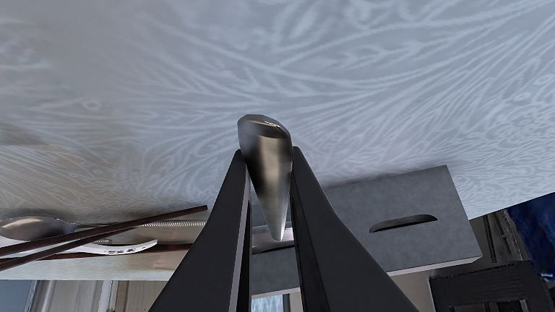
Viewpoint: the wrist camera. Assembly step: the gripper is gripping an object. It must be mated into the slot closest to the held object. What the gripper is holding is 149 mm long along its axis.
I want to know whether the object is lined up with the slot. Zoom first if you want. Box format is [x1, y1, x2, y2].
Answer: [140, 32, 420, 312]
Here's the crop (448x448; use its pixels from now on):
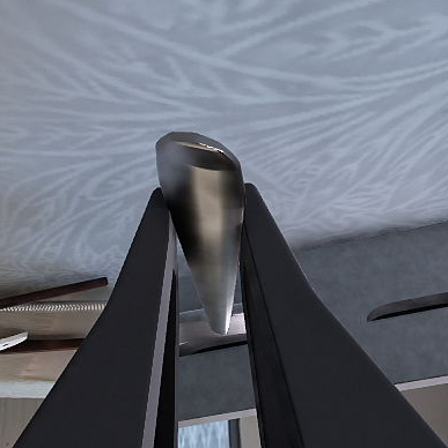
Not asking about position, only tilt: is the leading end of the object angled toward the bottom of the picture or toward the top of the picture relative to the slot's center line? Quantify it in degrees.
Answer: 4° up
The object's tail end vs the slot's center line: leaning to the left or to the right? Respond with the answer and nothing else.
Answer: Right
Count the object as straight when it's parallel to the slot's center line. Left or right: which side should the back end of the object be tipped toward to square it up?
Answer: Left
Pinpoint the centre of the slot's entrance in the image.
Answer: x=220, y=342
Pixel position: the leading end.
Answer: x=218, y=336
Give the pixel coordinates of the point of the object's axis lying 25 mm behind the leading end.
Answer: x=217, y=326
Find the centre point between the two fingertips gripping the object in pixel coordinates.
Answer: x=204, y=203
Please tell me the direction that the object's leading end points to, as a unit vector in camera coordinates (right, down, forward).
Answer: [0.02, 0.38, 0.93]
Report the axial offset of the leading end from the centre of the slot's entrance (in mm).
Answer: 7.2
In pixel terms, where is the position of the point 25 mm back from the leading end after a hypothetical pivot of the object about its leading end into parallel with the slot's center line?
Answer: x=202, y=322
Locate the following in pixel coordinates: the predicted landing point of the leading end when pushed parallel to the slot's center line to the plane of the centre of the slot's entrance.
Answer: x=222, y=340
